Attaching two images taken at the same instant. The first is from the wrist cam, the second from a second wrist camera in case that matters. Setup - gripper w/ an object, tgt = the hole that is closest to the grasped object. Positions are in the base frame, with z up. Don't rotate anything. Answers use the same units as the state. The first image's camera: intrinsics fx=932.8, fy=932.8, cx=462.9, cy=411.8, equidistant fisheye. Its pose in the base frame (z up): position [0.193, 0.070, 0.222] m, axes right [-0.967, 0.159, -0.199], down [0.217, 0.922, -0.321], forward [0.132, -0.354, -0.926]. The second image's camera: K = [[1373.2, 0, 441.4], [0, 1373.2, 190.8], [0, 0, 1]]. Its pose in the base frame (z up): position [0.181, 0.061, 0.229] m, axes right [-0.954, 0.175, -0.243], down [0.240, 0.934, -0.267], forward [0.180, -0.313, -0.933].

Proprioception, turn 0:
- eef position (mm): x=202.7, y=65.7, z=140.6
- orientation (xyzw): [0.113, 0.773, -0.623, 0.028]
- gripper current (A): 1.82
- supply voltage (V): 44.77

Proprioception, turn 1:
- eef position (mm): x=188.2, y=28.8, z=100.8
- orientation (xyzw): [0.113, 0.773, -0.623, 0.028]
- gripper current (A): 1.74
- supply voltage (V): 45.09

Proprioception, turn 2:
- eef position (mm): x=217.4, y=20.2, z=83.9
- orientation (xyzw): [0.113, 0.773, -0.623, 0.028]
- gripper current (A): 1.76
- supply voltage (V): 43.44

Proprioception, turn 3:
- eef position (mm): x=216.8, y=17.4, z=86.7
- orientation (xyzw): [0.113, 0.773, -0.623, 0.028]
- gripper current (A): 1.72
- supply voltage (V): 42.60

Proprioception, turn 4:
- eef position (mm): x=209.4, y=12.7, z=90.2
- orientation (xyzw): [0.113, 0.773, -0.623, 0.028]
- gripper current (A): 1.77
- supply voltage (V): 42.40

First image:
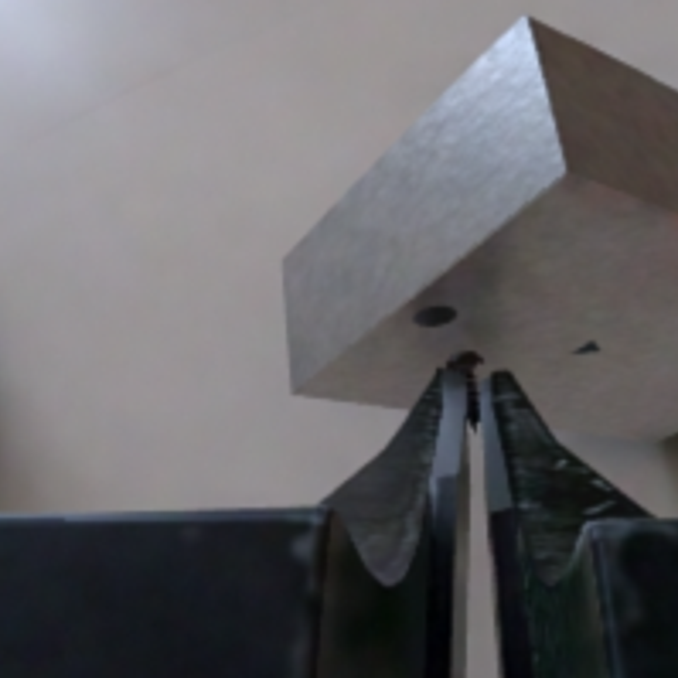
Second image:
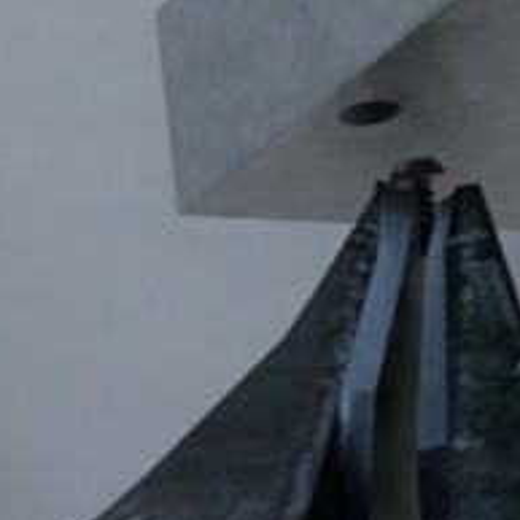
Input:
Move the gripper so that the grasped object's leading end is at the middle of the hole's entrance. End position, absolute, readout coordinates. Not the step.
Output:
x=211.5, y=9.3, z=98.6

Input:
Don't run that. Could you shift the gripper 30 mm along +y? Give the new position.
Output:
x=209.4, y=42.7, z=90.2

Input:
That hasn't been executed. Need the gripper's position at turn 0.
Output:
x=202.7, y=65.7, z=140.6
